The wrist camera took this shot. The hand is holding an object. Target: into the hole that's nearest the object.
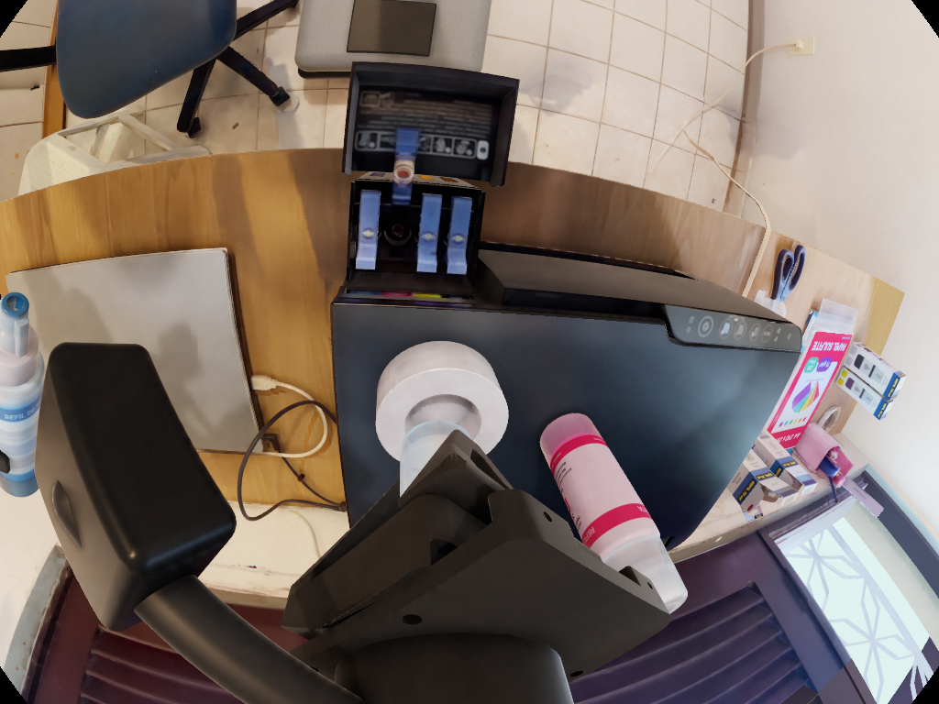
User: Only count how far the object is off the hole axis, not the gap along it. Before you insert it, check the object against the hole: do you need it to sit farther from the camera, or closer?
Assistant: Closer

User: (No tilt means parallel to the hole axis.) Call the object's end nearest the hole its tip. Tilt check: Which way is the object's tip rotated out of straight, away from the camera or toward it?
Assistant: The tip is rotated 10° away from the camera.

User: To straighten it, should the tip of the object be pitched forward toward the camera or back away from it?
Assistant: The tip should be pitched forward toward the camera.

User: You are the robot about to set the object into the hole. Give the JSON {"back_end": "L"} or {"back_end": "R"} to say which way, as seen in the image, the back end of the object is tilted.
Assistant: {"back_end": "L"}

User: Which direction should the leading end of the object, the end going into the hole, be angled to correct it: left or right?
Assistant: left

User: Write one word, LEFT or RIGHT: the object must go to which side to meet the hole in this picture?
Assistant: RIGHT

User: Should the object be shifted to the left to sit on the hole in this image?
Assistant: No
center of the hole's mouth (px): (443, 425)
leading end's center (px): (437, 451)
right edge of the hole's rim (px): (481, 419)
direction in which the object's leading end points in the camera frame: [-0.11, -0.34, 0.94]
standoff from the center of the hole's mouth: 14.6 mm
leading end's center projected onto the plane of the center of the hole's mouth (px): (434, 432)
